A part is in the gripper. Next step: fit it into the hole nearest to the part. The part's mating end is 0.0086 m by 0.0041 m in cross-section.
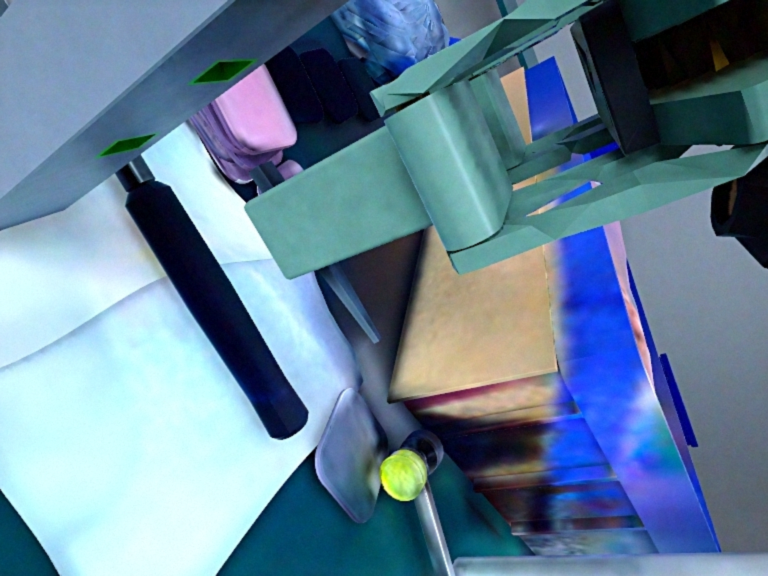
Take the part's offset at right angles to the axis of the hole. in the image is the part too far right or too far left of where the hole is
too far left

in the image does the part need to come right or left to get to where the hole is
right

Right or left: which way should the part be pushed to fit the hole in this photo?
It should be pushed to the right.

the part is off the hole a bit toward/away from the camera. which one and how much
away, 2.9 mm

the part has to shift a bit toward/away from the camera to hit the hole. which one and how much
toward, 2.9 mm

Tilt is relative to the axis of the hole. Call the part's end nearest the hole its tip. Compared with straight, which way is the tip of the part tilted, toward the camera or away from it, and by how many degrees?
Away from the camera, 2°

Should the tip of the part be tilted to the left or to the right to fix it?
The tip should be tilted to the right.

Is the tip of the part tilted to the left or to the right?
The tip is tilted to the left.

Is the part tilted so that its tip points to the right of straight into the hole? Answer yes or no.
no
